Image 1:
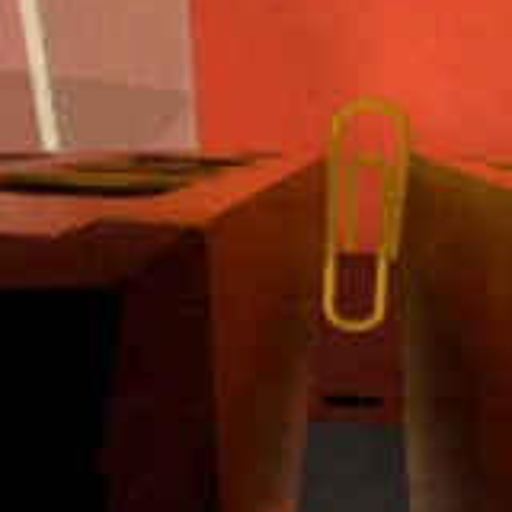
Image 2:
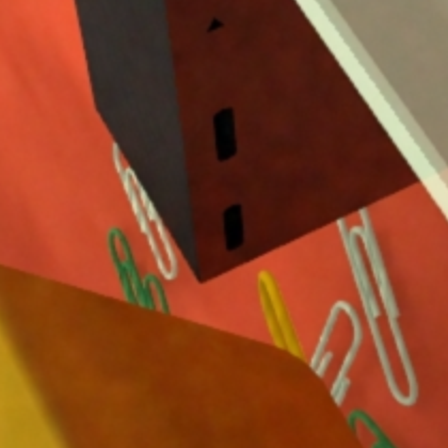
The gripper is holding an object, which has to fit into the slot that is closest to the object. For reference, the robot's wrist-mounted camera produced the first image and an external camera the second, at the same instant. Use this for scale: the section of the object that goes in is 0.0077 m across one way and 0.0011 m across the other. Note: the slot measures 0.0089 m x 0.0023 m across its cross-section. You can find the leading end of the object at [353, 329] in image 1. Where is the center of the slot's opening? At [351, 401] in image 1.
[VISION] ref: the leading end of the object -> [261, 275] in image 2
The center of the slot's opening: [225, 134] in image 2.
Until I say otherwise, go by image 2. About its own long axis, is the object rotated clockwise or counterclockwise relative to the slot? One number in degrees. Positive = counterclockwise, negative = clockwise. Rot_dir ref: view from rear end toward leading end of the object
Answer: -1
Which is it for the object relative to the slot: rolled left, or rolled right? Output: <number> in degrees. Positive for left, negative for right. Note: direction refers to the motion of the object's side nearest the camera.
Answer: -1
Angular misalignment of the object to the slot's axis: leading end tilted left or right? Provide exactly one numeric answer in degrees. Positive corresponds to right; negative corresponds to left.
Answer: +10
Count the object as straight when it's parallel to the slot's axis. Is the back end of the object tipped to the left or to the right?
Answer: left
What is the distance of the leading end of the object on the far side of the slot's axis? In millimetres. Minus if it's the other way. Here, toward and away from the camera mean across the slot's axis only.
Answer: -1
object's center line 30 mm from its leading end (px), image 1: [362, 138]
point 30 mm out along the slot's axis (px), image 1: [356, 223]
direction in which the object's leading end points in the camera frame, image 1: [-0.02, 0.80, 0.60]
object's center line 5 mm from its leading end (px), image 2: [278, 318]
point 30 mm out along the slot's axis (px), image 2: [371, 364]
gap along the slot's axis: 17 mm
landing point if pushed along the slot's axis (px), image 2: [185, 152]
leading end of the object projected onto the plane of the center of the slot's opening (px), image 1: [350, 423]
